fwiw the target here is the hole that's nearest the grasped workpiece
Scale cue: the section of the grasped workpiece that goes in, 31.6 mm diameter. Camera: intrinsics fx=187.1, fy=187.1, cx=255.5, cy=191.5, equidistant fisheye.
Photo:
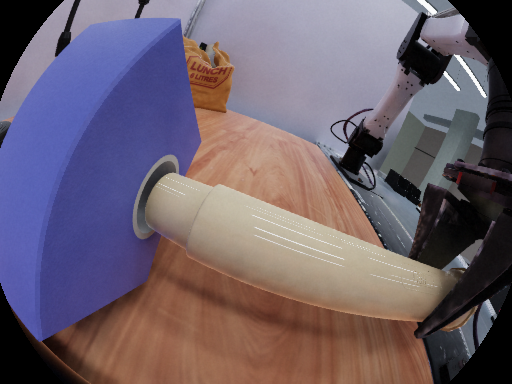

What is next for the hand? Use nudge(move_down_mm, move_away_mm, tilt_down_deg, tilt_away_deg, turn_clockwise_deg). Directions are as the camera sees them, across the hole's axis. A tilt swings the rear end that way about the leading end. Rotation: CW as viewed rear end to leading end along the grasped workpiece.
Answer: nudge(-0.3, -0.4, -3, 5, 0)
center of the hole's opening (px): (158,197)
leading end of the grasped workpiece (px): (162,200)
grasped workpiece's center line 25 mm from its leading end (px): (214,225)
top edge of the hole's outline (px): (173,163)
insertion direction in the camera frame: [-0.93, -0.35, -0.08]
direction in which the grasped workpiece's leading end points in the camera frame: [-0.92, -0.38, 0.02]
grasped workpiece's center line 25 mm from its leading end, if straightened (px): (216,222)
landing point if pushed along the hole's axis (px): (158,198)
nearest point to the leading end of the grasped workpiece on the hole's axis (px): (162,199)
